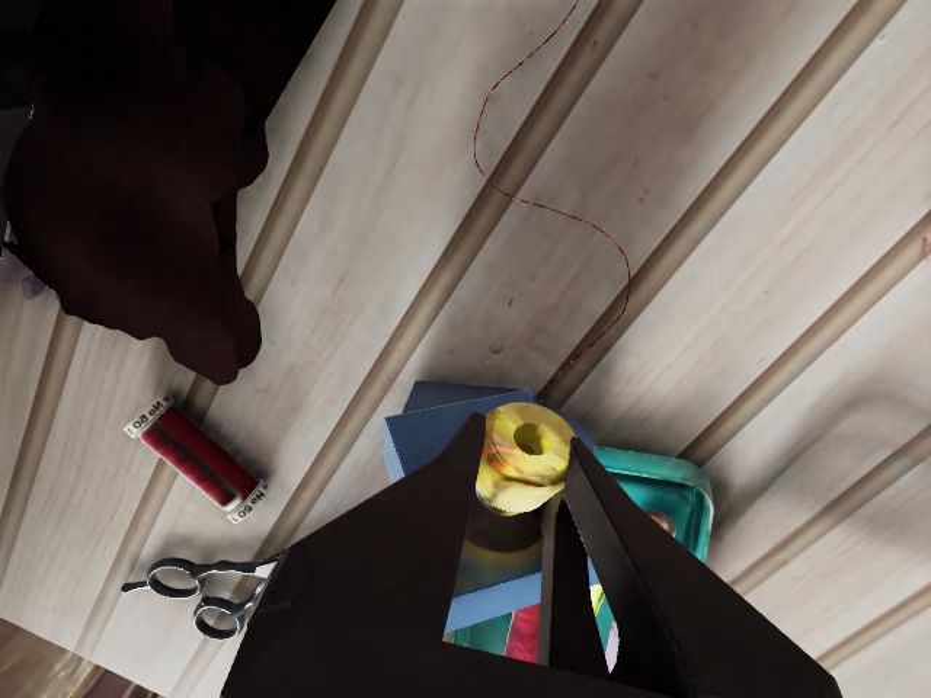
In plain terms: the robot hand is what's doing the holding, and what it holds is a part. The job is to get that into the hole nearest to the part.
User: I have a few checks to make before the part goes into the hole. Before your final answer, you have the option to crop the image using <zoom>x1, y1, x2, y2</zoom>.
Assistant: <zoom>370, 380, 600, 610</zoom>
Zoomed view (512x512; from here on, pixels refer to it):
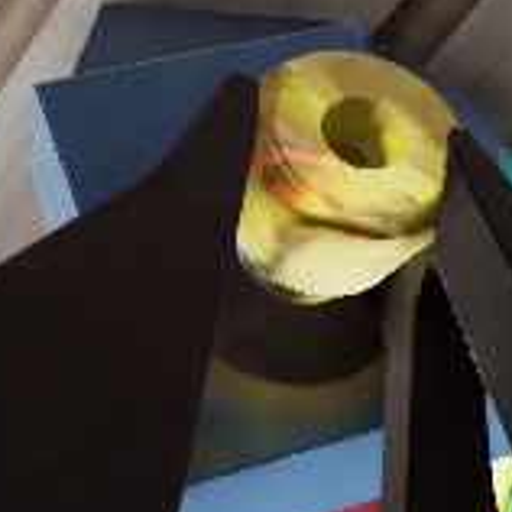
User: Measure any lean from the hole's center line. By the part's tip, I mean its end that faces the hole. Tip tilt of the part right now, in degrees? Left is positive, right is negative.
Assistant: +9°
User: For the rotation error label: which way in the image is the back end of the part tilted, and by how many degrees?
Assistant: Right, 9°
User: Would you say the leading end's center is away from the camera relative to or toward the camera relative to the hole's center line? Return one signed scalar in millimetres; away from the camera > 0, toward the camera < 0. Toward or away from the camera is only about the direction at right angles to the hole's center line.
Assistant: -2
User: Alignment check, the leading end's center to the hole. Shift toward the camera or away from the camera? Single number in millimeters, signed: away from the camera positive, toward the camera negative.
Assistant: 2
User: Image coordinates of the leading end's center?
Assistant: (296, 249)
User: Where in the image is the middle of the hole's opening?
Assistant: (291, 278)
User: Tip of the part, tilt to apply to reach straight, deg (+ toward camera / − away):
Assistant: 3°
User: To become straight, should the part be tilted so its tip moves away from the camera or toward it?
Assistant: It should be tilted so its tip moves toward the camera.
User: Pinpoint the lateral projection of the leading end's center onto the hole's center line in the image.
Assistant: (302, 234)
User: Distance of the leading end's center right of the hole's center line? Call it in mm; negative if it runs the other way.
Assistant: 0
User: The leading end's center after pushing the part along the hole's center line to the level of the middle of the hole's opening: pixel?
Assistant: (285, 293)
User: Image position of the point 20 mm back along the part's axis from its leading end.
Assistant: (354, 148)
